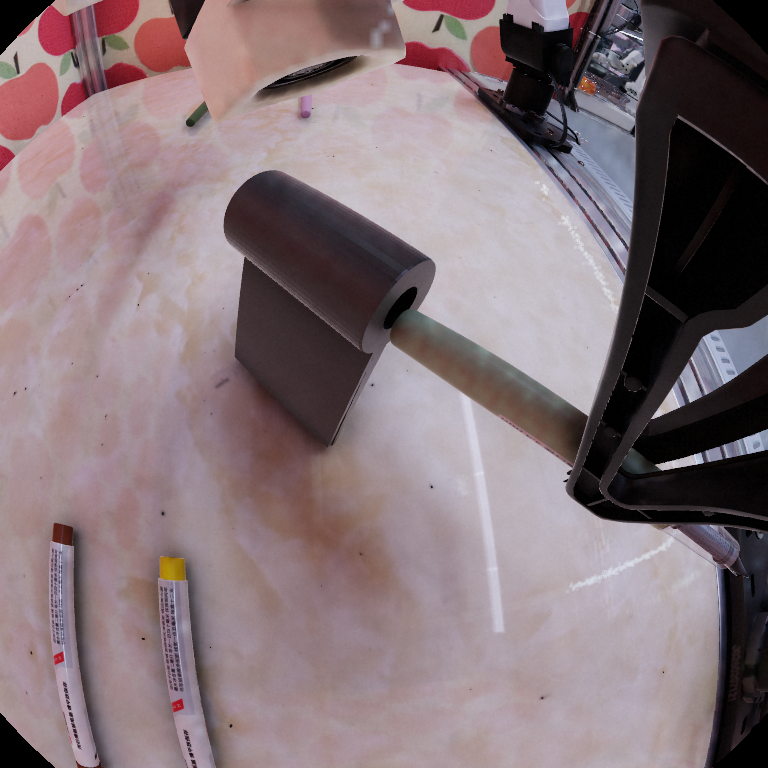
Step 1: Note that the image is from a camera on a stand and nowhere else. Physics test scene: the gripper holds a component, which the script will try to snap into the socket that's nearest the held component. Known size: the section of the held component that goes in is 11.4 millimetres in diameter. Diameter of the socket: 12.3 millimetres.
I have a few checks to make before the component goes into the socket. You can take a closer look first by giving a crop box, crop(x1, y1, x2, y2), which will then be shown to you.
crop(300, 240, 560, 500)
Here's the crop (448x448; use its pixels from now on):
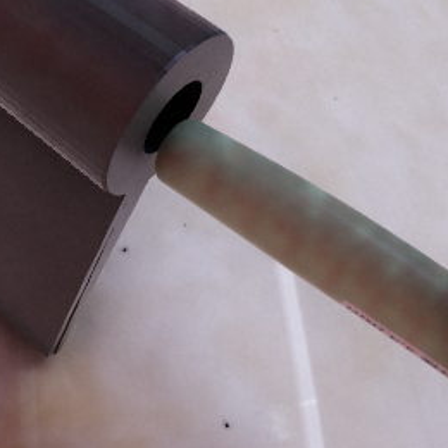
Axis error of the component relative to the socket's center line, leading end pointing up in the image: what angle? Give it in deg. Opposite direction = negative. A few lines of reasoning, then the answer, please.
Leading end at (170, 145)
30 mm back along its center line: (360, 265)
If it were straight, that would be at (345, 285)
The difference has a component of 24.9 px up in the image
At about 7.75 px/mm, that's 24.9 / 7.75 = 3.2 mm
Its tail end leans asin(3.2 / 30) = 6° that way, so its leading end points down in the image
Answer: -6
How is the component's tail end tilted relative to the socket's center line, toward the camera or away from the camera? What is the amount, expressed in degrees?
Toward, 3°
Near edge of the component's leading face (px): (160, 138)
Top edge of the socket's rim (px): (201, 82)
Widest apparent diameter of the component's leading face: 71 px
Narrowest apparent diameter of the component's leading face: 23 px
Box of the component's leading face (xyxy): [149, 114, 190, 175]
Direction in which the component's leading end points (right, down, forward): [-0.80, -0.54, 0.27]
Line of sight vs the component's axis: 71°
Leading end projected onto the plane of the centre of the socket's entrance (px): (160, 138)
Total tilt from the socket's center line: 7°
